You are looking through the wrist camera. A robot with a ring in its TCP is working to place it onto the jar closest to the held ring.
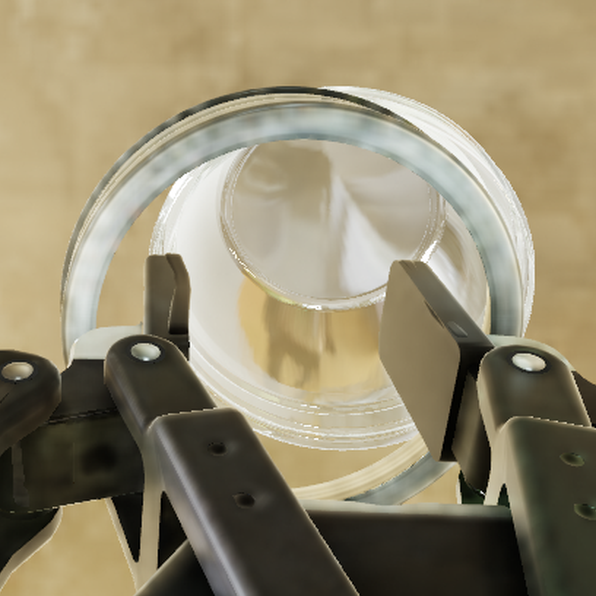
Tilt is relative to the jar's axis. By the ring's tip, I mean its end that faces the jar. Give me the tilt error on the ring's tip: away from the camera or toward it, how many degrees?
Away from the camera, 5°
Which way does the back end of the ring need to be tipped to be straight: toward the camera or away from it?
The back end needs to be tipped away from the camera.
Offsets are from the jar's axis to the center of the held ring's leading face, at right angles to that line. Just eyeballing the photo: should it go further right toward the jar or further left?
It should go further right.
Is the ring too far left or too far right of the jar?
left
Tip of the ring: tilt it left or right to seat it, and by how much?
Right by 12°
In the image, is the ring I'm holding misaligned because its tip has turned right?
No
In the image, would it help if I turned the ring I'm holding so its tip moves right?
Yes
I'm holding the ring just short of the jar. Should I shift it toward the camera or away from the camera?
I should shift it away from the camera.
